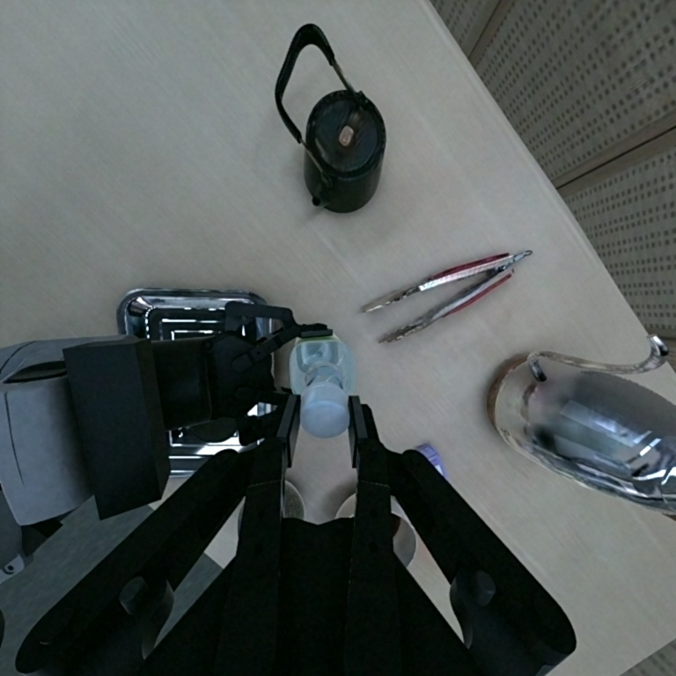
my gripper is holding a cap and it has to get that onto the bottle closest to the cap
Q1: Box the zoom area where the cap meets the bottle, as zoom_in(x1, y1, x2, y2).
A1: zoom_in(270, 340, 370, 440)
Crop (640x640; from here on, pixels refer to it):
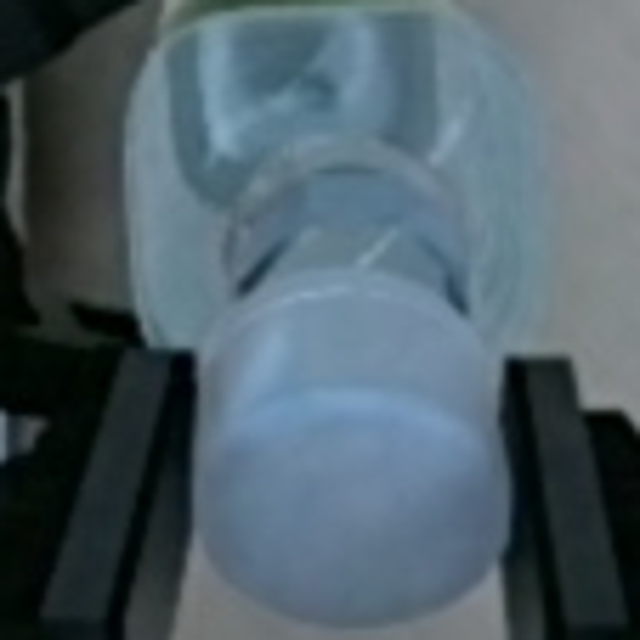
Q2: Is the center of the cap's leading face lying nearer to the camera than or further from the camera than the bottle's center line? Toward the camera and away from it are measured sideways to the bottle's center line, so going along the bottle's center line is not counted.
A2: Further
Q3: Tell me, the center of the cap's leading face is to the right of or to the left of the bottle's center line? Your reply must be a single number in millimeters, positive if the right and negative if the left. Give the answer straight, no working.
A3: -1
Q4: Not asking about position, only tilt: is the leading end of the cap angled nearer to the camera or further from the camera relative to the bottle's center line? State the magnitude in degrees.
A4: 17° nearer
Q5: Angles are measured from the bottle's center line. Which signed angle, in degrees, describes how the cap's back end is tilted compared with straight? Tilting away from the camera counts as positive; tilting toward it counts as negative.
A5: +17°
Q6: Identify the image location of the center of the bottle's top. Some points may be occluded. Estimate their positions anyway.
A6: (353, 323)
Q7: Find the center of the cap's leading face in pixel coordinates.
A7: (344, 383)
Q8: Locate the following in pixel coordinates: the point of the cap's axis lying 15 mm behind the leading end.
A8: (338, 485)
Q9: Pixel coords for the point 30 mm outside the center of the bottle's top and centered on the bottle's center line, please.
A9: (350, 448)
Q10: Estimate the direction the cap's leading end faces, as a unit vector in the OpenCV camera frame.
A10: [-0.02, -0.43, 0.90]
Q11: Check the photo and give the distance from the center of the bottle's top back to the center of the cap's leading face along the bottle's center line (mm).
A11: 6
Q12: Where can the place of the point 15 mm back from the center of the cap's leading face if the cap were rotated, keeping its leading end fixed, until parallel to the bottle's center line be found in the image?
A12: (341, 447)
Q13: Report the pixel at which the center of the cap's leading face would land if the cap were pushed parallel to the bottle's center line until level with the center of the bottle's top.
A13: (345, 362)
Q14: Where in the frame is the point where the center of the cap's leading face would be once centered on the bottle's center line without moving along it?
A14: (353, 342)
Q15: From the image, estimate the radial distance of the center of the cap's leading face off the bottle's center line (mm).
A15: 5
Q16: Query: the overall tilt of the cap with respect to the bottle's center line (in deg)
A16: 17
